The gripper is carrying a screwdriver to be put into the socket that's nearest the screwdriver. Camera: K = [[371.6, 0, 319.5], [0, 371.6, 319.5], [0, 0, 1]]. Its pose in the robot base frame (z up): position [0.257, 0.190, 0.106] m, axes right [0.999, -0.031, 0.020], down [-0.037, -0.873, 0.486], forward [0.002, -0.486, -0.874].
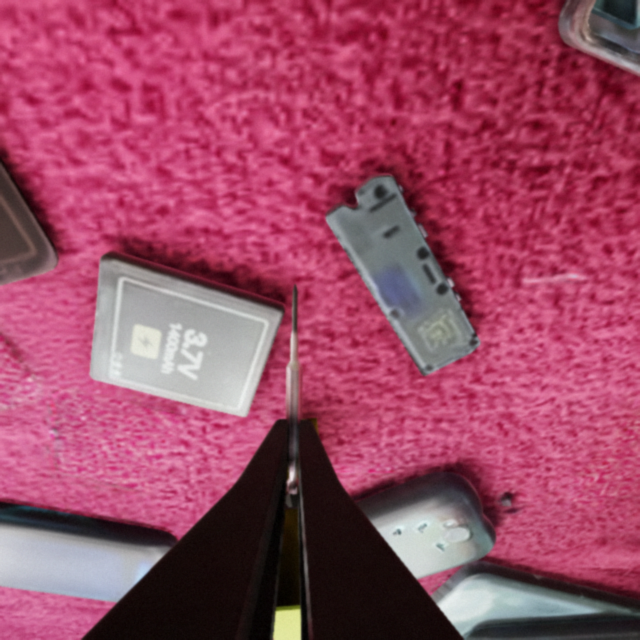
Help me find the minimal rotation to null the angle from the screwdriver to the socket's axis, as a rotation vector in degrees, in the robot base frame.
[15, 1, 7]
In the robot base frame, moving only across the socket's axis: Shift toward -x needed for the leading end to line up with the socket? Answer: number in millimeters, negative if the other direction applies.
0.3
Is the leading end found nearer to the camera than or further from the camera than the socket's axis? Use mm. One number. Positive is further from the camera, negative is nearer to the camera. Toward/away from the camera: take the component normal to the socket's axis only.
0.4
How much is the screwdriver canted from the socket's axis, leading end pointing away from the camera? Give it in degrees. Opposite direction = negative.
-13.3
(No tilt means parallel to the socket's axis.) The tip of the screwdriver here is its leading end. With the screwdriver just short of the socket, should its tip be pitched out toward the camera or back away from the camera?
Back away from the camera
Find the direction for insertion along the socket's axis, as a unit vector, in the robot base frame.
[0.06, -1.00, 0.00]
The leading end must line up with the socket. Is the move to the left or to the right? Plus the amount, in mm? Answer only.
left, 0.4 mm
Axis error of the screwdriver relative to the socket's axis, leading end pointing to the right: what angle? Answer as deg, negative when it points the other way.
-9.8
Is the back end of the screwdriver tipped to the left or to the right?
right
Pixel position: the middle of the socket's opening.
[293, 499]
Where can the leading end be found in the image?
[293, 490]
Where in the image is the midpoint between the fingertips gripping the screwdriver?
[294, 435]
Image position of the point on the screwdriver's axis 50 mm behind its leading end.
[294, 329]
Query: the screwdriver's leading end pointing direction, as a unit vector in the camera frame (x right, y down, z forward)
[-0.02, 0.97, 0.24]
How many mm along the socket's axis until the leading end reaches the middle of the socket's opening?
3.2 mm
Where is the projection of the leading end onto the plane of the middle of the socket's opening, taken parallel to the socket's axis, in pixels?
[294, 497]
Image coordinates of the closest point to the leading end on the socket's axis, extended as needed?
[292, 492]
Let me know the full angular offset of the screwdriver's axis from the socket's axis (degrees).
16.4 degrees
